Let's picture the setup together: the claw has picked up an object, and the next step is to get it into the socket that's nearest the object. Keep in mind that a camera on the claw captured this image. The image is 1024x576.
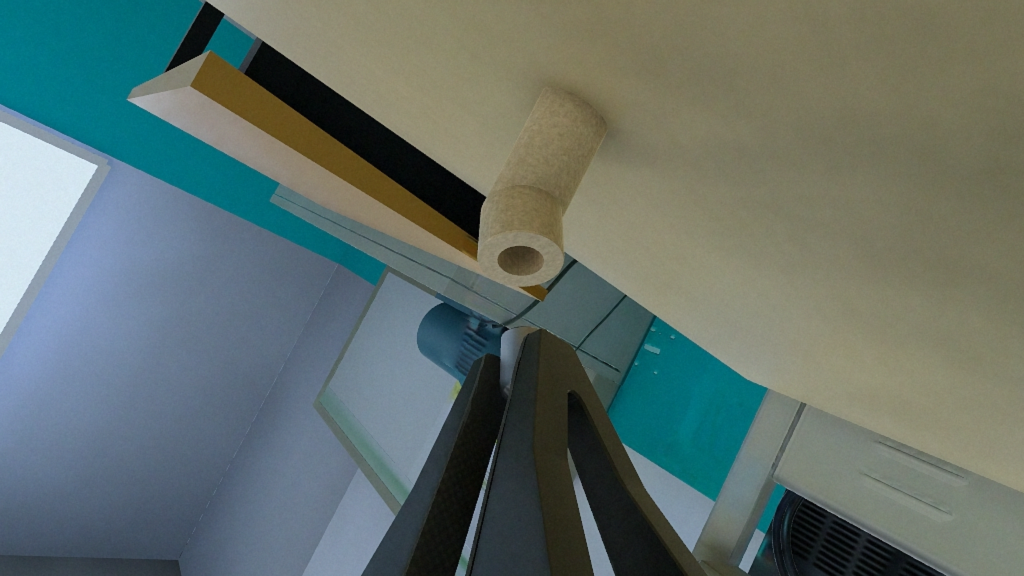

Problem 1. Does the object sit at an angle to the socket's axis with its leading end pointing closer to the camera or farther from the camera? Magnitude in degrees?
0°
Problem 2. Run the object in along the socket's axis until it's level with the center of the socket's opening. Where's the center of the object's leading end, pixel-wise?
(526, 251)
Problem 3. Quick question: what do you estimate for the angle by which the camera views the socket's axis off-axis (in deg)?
51°
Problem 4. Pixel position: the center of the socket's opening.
(520, 261)
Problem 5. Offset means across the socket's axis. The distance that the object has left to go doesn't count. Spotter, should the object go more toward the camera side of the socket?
No
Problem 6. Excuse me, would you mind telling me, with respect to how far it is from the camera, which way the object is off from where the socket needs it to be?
Too near the camera
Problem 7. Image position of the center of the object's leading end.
(525, 336)
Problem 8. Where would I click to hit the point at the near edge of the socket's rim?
(520, 245)
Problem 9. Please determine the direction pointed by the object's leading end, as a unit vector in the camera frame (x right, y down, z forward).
[0.01, -0.81, 0.58]
